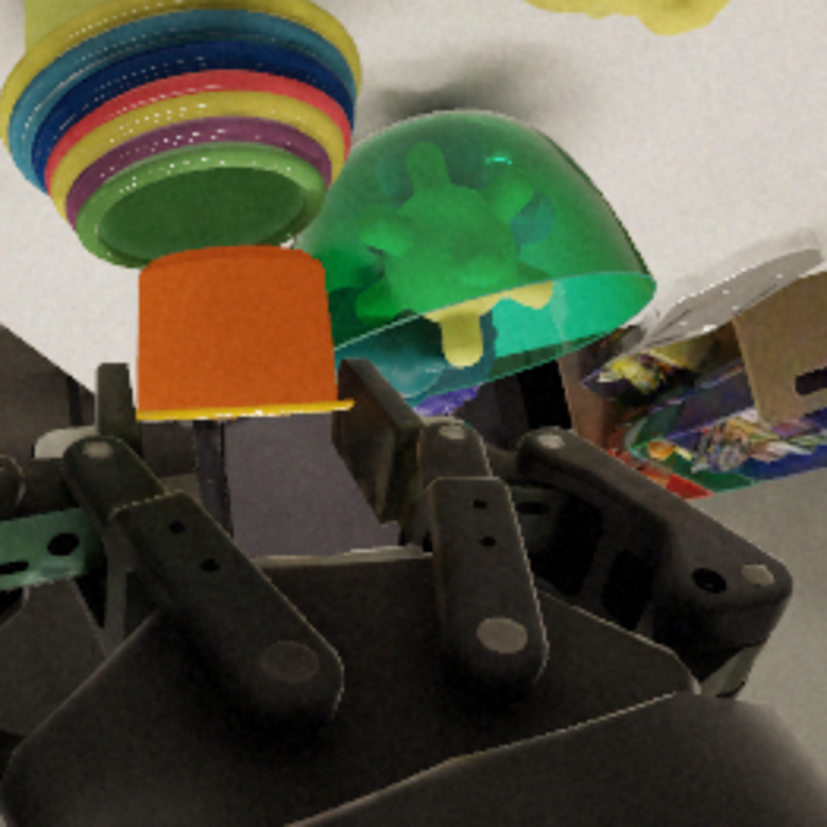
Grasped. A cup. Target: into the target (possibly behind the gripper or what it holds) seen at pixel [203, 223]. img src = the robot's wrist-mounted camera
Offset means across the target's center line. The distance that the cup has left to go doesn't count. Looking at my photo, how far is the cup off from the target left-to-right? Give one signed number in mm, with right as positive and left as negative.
+4.1 mm

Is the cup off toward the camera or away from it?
away

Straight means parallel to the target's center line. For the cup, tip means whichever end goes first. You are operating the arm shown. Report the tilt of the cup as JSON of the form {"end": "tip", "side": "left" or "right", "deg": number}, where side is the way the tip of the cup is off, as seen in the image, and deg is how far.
{"end": "tip", "side": "right", "deg": 6.7}

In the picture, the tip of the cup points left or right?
right

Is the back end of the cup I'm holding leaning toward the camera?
No.

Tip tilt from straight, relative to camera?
11.6° toward the camera.
